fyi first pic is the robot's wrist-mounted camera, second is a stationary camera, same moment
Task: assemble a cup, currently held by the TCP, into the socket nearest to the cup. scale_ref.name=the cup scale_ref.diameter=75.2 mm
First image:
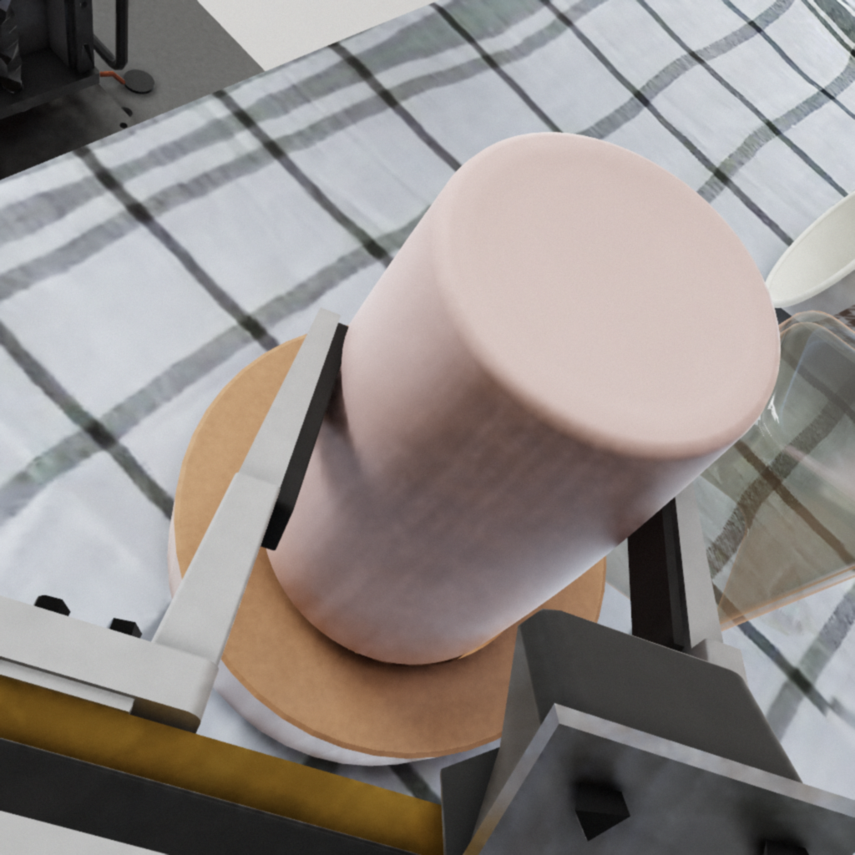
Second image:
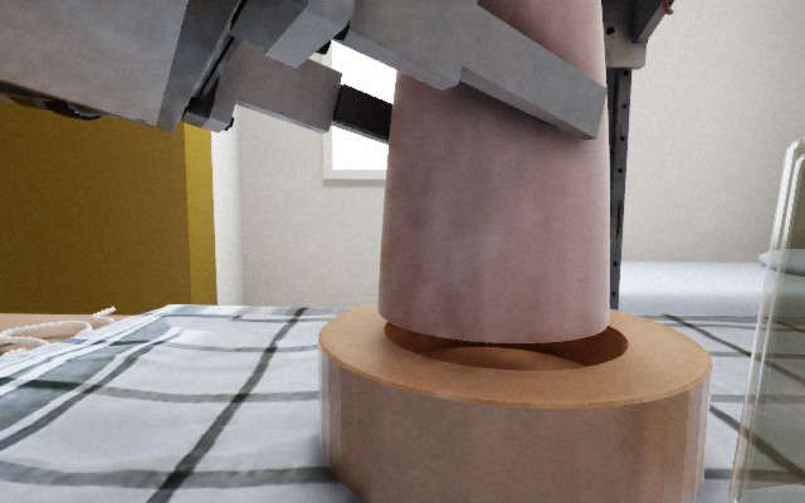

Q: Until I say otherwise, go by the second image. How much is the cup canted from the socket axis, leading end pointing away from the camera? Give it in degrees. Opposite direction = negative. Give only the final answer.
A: -1
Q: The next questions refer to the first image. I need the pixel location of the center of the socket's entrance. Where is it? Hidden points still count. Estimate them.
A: (409, 515)
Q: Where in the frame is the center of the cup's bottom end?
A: (405, 518)
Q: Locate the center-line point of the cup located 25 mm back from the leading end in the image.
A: (436, 483)
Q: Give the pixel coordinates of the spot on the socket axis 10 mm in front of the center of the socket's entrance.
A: (421, 503)
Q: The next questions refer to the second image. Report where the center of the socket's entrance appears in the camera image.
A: (500, 329)
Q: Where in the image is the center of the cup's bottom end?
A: (488, 312)
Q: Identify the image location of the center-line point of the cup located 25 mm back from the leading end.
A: (491, 239)
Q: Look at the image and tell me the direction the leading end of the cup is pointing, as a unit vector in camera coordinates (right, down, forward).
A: [-0.02, 1.00, 0.10]
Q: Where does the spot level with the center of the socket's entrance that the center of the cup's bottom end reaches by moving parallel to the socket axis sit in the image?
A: (488, 328)
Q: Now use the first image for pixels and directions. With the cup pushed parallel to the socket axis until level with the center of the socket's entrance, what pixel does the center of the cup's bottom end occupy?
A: (398, 525)
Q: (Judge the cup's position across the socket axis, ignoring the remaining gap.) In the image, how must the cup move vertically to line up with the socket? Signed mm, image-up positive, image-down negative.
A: +2.9 mm
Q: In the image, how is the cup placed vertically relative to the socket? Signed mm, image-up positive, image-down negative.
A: -2.9 mm
